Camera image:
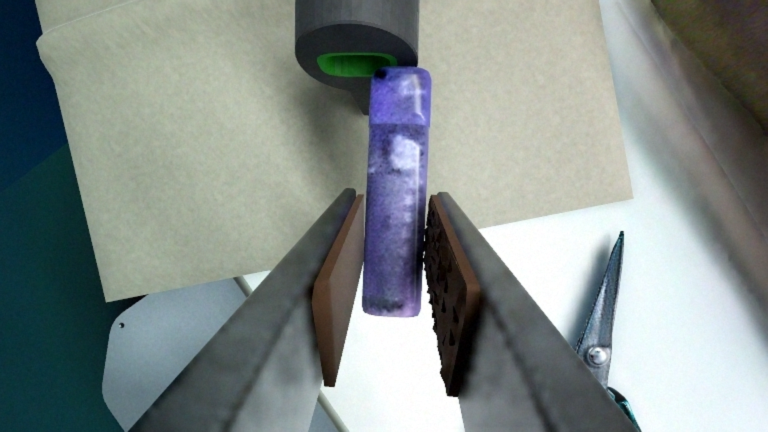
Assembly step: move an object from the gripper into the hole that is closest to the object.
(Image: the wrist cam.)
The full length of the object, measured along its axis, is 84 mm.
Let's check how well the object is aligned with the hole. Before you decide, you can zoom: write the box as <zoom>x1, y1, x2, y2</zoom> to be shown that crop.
<zoom>300, 0, 590, 290</zoom>
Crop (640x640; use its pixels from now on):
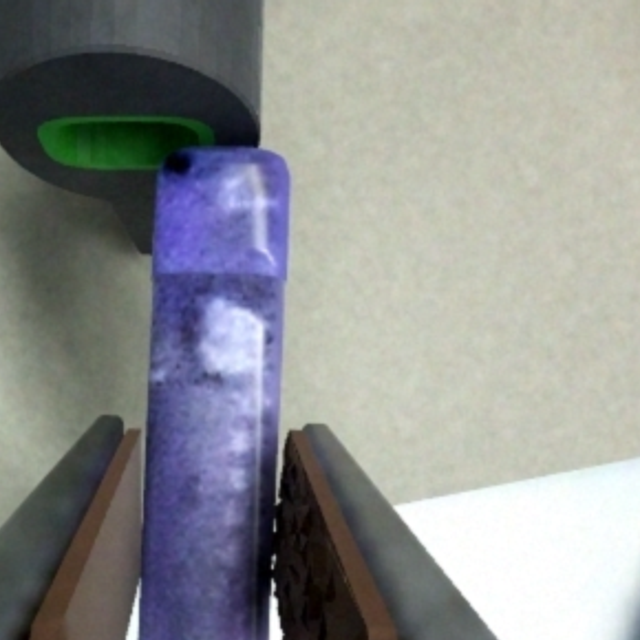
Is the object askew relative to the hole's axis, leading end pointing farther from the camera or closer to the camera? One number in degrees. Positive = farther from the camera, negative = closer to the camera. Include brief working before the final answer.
If it were straight, the object would be seen about 63° from end-on
It's seen about 62° from end-on
Its back end leans 63 - 62 = 1° closer to the camera, so its leading end points farther from the camera
Answer: 1
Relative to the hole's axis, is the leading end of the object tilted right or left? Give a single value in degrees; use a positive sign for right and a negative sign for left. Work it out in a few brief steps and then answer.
Leading end at (224, 161)
50 mm back along its center line: (210, 479)
If it were straight, that would be at (216, 479)
The difference has a component of 6.4 px left
At about 6.25 px/mm, that's 6.4 / 6.25 = 1.0 mm
Its back end leans asin(1.0 / 50) = 1° that way, so its leading end points right
Answer: 1
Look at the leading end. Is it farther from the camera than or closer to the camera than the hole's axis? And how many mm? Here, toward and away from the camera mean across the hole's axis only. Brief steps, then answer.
Leading end at (224, 161), hole at (127, 144)
Gap along the axis ≈ 1.0 mm
Pushed straight in, it lands at (224, 155)
Its miss has a component of 6.5 px farther from the camera
Scale that way ≈ 3.51 px/mm
Offset = 6.5 / 3.51 = 1.9 mm
Answer: Farther, 1.9 mm
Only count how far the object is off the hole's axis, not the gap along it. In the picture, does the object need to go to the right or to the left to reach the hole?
It needs to go to the left.
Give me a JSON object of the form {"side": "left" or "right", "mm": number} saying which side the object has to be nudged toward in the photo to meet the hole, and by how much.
{"side": "left", "mm": 14.9}
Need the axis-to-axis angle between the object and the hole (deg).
1°
